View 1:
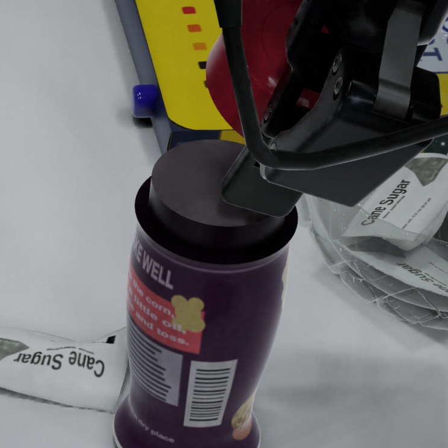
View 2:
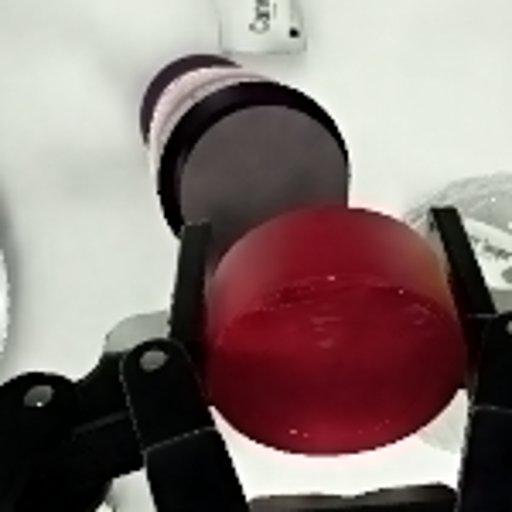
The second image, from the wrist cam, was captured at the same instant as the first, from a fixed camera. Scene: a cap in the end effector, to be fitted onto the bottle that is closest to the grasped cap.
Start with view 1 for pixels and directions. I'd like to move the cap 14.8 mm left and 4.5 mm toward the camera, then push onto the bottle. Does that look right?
Not yet. Swing the cap's rear end 16.8 deg left and 12.6 deg away from the camera, pivoting on its leading end. Then make that move, and slide it straight on.
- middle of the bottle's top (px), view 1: (220, 182)
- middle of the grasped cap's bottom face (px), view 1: (283, 91)
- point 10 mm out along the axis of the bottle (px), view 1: (223, 156)
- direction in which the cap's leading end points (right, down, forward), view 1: [-0.32, 0.53, 0.79]
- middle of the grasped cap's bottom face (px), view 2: (327, 304)
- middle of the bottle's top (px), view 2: (267, 195)
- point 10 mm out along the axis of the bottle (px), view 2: (277, 206)
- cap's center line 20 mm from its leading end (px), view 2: (336, 375)
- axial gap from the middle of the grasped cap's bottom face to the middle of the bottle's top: 33.6 mm
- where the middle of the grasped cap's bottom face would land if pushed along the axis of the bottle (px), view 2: (287, 250)
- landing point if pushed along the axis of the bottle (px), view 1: (269, 179)
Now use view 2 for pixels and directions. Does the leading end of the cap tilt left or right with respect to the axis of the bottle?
right
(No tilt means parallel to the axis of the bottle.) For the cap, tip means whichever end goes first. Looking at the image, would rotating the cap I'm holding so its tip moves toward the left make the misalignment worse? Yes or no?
No
